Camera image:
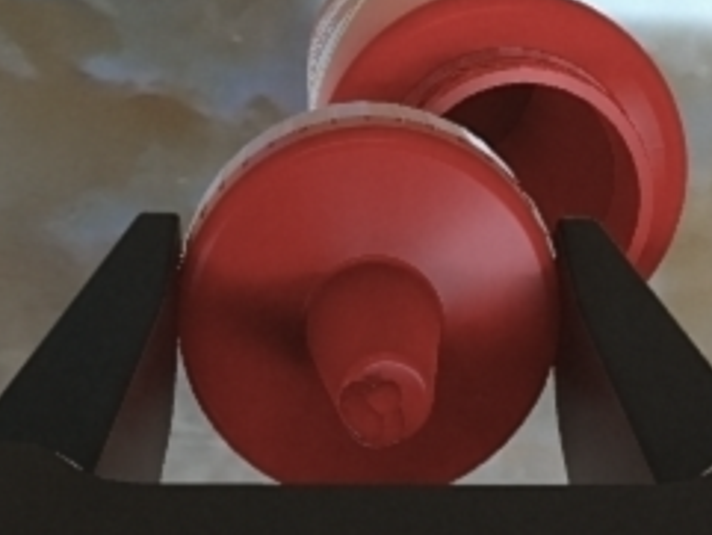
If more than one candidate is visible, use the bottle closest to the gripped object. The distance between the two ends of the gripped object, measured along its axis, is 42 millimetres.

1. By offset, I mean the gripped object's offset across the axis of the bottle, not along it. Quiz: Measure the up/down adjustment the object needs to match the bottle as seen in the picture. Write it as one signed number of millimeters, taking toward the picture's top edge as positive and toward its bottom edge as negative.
+7 mm
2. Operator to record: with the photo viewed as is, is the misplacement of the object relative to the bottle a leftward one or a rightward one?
Leftward
